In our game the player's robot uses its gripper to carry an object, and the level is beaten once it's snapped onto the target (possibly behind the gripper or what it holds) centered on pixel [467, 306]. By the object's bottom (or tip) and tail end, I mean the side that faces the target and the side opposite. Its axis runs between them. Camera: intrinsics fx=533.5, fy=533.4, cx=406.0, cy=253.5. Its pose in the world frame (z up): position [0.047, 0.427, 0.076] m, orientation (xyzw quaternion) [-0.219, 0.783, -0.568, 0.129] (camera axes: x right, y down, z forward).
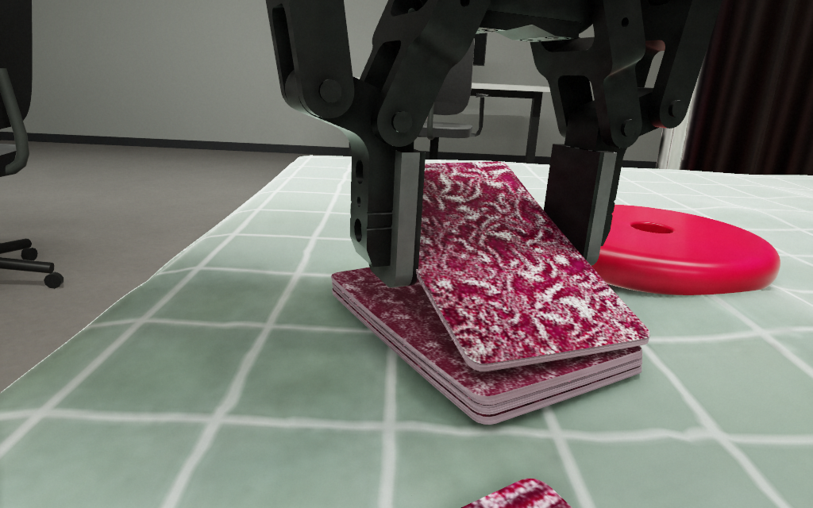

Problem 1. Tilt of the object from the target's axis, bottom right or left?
Left
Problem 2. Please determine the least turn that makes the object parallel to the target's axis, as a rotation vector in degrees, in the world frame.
[12, 19, 0]
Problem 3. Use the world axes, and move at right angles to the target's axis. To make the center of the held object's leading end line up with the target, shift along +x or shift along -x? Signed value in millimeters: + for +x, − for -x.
3.6
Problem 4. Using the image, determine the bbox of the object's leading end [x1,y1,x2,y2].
[363, 171, 647, 363]
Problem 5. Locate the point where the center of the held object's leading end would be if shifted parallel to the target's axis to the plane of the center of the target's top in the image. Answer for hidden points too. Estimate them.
(484, 304)
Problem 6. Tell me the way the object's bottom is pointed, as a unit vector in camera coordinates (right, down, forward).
[-0.22, 0.76, 0.61]
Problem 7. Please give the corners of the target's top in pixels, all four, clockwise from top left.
(326, 273), (461, 253), (650, 349), (480, 406)
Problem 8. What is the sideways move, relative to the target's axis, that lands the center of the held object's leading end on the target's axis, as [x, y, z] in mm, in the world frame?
[3.6, 4.9, 0.0]
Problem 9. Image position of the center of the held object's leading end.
(490, 248)
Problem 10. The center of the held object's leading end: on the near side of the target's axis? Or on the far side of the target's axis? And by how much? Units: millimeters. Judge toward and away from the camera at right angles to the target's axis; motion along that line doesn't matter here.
Far side, 3.3 mm
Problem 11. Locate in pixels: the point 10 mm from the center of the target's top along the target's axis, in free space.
(470, 277)
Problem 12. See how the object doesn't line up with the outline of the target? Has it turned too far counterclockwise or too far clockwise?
clockwise
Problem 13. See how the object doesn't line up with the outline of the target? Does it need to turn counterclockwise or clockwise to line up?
counterclockwise
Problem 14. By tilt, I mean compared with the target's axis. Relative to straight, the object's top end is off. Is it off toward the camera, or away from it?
toward
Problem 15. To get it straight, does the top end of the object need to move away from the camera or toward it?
Away
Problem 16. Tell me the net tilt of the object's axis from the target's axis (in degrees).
22°
